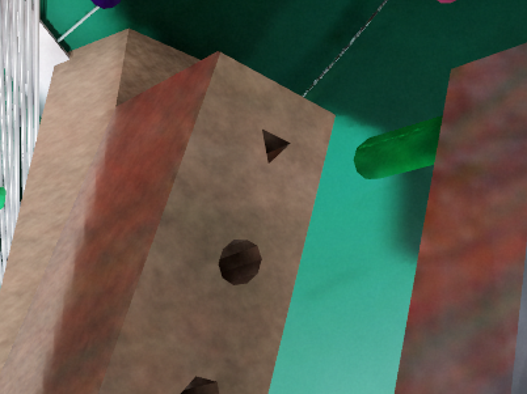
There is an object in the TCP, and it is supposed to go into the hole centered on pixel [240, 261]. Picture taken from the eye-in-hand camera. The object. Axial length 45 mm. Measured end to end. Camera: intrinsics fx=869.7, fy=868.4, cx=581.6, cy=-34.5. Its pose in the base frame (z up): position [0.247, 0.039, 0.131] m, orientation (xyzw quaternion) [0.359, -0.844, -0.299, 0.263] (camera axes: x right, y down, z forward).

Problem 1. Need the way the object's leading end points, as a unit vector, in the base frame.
[-0.02, 0.94, -0.33]
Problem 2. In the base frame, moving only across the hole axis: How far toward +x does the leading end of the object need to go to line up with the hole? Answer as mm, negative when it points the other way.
0.4
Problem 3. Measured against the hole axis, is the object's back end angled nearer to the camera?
yes
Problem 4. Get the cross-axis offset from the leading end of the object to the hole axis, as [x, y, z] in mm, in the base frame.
[0.4, 2.3, 8.9]
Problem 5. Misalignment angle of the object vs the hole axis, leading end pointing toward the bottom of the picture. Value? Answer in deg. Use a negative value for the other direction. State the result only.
-3.8
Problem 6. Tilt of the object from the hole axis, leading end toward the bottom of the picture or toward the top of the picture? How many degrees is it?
3.8° up
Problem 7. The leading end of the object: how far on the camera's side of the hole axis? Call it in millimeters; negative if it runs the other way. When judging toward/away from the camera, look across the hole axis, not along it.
-5.2
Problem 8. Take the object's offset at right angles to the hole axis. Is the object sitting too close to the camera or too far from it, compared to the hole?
Too far
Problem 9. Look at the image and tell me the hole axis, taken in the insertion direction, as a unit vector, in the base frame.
[0.00, 0.97, -0.25]
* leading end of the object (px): x=366, y=160
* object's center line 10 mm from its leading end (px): x=412, y=147
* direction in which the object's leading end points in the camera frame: [-0.79, 0.31, 0.54]
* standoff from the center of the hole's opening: 26.5 mm
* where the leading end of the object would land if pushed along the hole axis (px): x=254, y=204
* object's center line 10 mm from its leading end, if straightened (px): x=414, y=141
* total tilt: 5.2°
